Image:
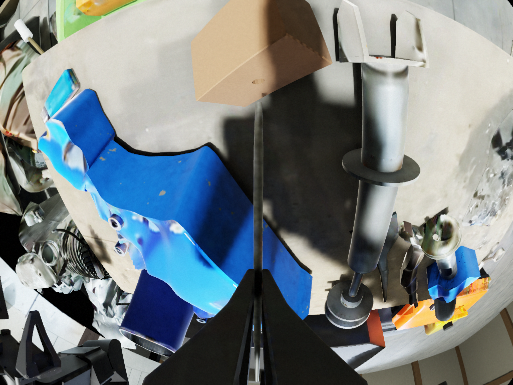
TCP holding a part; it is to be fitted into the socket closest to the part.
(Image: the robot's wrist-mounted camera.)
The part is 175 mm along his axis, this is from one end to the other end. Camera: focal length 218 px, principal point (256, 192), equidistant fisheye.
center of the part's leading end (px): (258, 102)
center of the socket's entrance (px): (258, 81)
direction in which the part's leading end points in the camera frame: [0.00, -0.99, -0.11]
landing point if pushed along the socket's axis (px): (254, 81)
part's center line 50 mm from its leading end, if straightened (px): (278, 210)
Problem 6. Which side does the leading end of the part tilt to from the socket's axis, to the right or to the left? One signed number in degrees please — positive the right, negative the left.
10
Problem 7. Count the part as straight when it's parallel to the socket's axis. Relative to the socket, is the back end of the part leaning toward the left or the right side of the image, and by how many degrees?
Toward the left side, 10 degrees
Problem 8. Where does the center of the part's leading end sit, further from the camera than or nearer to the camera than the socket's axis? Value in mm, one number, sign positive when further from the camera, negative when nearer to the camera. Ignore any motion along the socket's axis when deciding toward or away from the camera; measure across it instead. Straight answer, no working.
-0.5
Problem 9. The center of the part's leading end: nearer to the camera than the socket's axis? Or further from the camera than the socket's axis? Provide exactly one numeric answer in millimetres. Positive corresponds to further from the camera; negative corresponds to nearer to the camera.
-0.5
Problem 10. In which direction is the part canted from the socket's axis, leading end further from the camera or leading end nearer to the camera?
nearer
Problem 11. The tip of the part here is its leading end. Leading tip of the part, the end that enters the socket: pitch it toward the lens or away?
Away
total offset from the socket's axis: 1.9 mm
